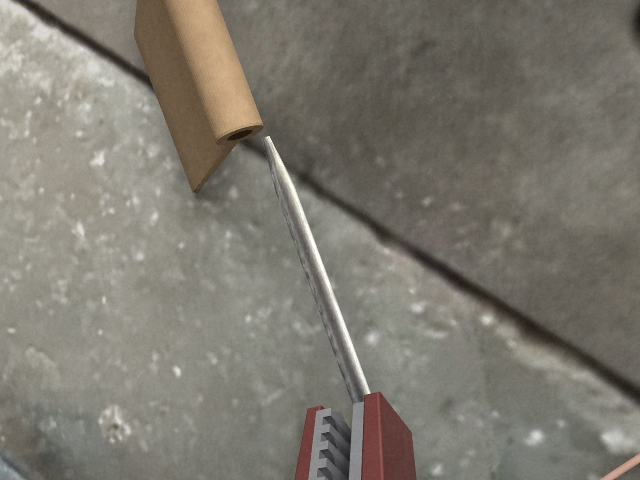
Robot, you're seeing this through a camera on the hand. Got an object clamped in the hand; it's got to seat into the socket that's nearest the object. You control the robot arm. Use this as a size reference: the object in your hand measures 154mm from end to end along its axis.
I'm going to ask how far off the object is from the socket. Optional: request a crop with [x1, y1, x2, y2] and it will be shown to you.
[200, 110, 330, 240]
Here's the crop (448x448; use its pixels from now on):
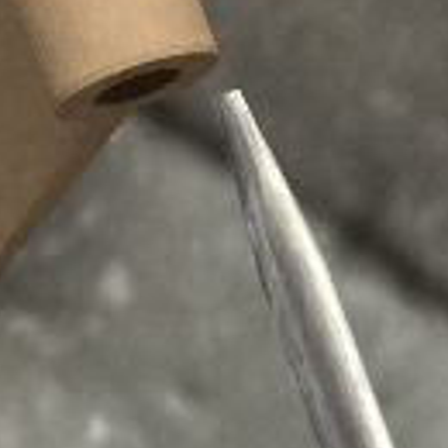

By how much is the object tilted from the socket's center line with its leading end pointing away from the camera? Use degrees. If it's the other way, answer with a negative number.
0

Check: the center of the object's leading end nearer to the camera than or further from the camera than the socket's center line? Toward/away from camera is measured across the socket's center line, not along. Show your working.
Leading end at (227, 95), socket at (137, 87)
Gap along the axis ≈ 0.9 mm
Pushed straight in, it lands at (222, 84)
Its miss has a component of 26.5 px further from the camera
Scale that way ≈ 3.19 px/mm
Offset = 26.5 / 3.19 = 8.3 mm
Answer: further
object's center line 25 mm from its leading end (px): (346, 419)
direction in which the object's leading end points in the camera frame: [-0.35, -0.94, 0.00]
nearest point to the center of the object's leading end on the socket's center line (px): (141, 99)
